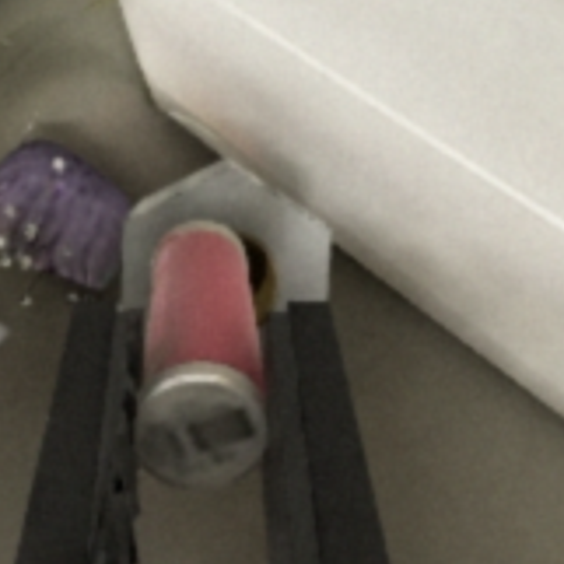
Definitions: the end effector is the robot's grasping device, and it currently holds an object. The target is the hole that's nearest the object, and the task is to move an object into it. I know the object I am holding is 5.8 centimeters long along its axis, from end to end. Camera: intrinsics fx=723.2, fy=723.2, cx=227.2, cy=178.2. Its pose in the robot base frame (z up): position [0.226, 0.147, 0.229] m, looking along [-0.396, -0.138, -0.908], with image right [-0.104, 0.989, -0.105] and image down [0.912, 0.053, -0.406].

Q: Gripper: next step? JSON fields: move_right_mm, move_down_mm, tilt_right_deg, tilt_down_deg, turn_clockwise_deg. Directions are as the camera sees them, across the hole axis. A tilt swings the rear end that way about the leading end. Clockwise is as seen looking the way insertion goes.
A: {"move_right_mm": 5.9, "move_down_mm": 5.5, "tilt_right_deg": -1, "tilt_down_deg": -15, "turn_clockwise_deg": 0}

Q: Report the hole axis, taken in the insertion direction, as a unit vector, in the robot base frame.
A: [-0.46, -0.17, -0.87]

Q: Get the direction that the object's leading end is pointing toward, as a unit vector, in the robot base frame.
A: [-0.67, -0.19, -0.72]

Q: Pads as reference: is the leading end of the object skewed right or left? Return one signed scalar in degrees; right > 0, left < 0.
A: 0

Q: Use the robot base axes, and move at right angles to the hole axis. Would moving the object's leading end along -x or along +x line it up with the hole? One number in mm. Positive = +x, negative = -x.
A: 4.1

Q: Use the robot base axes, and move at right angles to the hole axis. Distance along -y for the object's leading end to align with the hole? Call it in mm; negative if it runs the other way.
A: -6.0

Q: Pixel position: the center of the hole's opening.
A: (225, 285)

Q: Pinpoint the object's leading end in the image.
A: (199, 264)

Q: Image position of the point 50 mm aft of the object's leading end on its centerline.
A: (200, 405)

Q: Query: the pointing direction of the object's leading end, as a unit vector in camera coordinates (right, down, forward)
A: [-0.04, -0.33, 0.94]

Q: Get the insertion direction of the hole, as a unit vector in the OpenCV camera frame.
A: [-0.03, -0.08, 1.00]

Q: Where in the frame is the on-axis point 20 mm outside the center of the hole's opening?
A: (228, 307)

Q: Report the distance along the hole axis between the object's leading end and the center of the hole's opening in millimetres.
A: Hard to tell when looking along the axis: roughly 0 to 16 mm. A side view would settle it.

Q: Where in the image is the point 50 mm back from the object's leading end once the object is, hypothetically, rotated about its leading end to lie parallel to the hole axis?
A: (196, 328)

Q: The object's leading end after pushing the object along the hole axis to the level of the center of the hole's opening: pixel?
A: (199, 261)

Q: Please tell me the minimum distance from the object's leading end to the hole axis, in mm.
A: 8.0 mm
